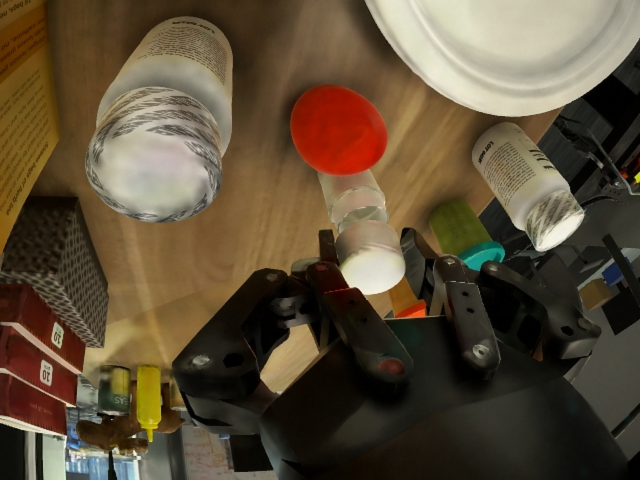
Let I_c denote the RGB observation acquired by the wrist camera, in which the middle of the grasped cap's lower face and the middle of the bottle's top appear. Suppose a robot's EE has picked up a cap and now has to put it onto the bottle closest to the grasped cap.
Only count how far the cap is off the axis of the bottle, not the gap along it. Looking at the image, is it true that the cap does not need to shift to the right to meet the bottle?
No
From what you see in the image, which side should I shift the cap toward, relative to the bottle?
The right
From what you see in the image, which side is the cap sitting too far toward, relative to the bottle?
The left
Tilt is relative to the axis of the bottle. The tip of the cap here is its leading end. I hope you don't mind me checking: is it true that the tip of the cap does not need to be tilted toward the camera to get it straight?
No
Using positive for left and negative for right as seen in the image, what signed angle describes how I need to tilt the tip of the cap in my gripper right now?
5°
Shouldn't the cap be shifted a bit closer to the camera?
No
